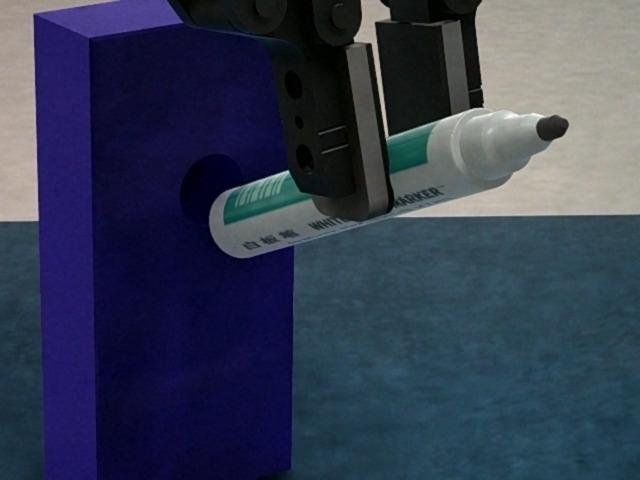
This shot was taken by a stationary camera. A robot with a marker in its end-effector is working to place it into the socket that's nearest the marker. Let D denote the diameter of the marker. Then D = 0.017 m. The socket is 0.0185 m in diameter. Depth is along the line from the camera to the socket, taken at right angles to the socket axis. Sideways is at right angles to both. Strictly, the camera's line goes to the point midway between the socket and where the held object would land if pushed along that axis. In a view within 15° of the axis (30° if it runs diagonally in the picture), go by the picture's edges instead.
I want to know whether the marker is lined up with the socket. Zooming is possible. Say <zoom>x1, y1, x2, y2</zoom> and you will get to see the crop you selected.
<zoom>150, 130, 390, 370</zoom>
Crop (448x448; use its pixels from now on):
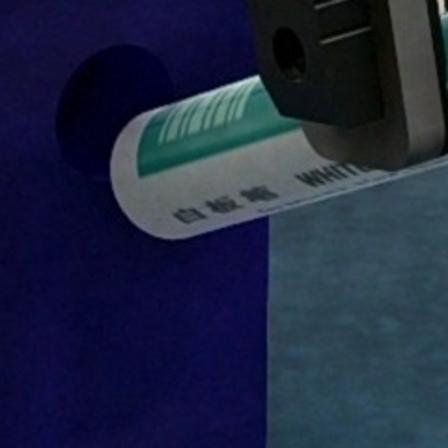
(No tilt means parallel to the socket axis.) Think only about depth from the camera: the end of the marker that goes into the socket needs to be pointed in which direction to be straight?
Toward the camera
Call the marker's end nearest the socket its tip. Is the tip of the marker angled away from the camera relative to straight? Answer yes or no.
yes
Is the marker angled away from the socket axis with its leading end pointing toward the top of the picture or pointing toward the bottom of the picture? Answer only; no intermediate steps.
down
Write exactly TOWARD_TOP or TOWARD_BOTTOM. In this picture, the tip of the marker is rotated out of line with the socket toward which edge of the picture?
TOWARD_BOTTOM
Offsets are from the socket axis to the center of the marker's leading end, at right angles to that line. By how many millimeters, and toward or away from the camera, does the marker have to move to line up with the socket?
2.7 mm toward the camera.
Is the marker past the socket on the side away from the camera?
Yes
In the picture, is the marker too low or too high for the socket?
It's too low in the picture.
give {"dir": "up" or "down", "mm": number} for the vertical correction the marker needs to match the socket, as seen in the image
{"dir": "up", "mm": 4.2}
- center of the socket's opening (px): (115, 112)
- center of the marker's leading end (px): (167, 174)
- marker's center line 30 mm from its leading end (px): (284, 138)
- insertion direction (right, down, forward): [-0.58, -0.29, 0.76]
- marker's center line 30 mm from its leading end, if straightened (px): (301, 242)
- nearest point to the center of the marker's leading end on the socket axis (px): (166, 138)
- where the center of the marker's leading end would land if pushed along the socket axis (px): (115, 148)
